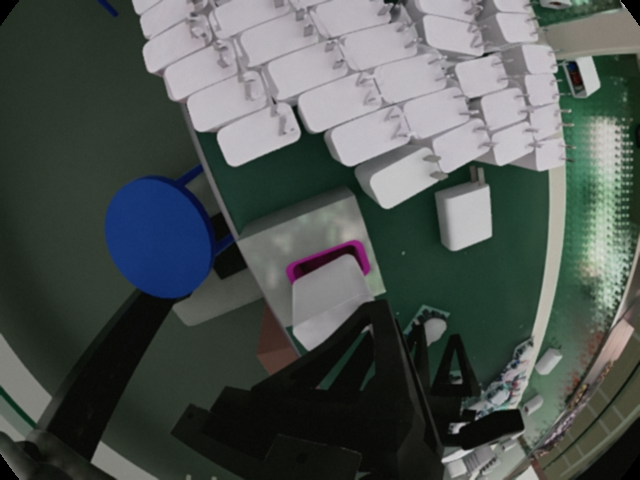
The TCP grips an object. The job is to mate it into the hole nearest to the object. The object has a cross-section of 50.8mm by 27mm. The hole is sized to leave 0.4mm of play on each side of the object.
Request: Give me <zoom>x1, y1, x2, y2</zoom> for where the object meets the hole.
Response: <zoom>270, 210, 390, 330</zoom>
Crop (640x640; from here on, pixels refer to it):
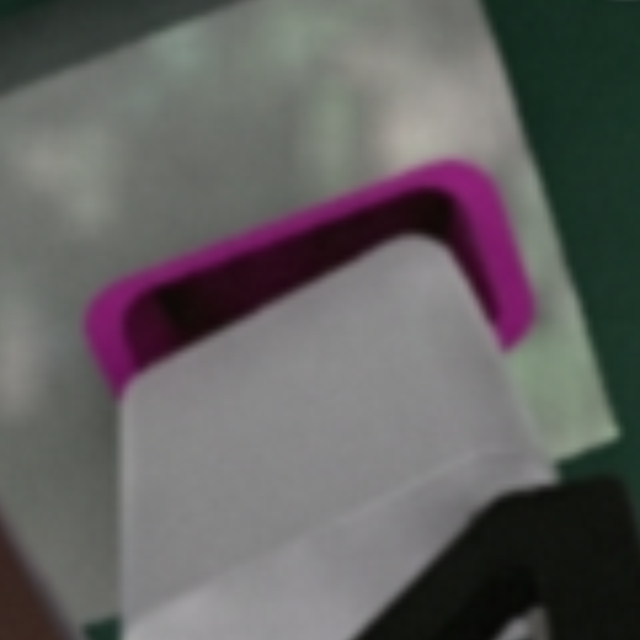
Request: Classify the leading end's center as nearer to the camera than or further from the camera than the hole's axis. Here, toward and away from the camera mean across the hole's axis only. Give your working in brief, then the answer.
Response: Leading end at (311, 379), hole at (313, 320)
Gap along the axis ≈ 7.2 mm
Pushed straight in, it lands at (306, 353)
Its miss has a component of 30.8 px further from the camera
Scale that way ≈ 6.08 px/mm
Offset = 30.8 / 6.08 = 5.1 mm
=> further
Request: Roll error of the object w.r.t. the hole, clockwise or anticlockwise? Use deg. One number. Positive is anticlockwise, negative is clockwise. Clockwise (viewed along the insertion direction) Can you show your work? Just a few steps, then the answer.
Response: Across its leading end, its midline runs from (154, 458) to (473, 294)
Matched to the hole, that would run from (142, 440) to (482, 314)
So it's rolled about 8° anticlockwise
=> 8
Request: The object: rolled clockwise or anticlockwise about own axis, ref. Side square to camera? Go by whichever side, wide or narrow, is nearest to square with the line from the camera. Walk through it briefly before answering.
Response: Across its leading end, its midline runs from (154, 458) to (473, 294)
Square to the camera, that would run from (133, 416) to (488, 340)
So it's rolled about 18° anticlockwise
=> anticlockwise
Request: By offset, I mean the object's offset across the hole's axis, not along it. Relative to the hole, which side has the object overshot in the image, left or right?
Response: Left
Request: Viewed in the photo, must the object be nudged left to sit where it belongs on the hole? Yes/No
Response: No
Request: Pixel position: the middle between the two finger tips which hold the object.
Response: (592, 543)
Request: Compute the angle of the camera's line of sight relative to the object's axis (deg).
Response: 32°
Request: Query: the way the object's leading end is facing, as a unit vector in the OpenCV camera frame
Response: [-0.08, -0.38, 0.92]
